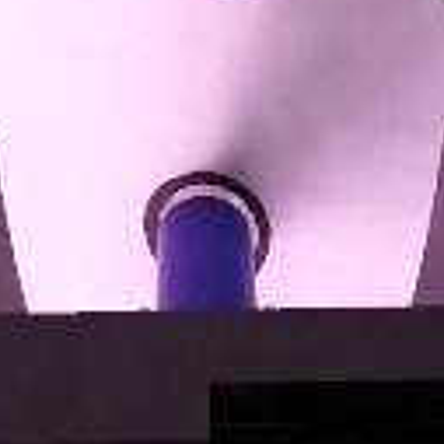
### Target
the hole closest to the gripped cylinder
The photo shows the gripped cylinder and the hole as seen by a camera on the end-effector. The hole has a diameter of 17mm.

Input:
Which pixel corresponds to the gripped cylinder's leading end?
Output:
[204, 236]
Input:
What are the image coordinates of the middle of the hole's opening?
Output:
[207, 232]
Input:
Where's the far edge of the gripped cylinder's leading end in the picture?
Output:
[195, 277]
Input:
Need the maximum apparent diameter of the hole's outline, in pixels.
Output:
102 px
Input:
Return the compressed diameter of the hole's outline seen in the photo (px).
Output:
91 px
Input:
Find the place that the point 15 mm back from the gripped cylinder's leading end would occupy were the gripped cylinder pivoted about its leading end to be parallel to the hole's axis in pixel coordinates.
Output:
[191, 296]
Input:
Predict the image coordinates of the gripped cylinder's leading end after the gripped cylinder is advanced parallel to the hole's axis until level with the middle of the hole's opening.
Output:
[207, 221]
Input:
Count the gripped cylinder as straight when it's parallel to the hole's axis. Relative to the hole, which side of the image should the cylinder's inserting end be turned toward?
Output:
Right
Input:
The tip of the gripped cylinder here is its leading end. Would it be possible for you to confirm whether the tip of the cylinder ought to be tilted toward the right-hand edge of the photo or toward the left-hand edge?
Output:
It ought to be tilted toward the right-hand edge.
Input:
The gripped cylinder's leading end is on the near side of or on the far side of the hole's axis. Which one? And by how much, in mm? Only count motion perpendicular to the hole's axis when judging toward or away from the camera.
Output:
Near side, 1.9 mm
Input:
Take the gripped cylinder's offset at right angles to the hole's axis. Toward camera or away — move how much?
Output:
1.9 mm away from the camera.
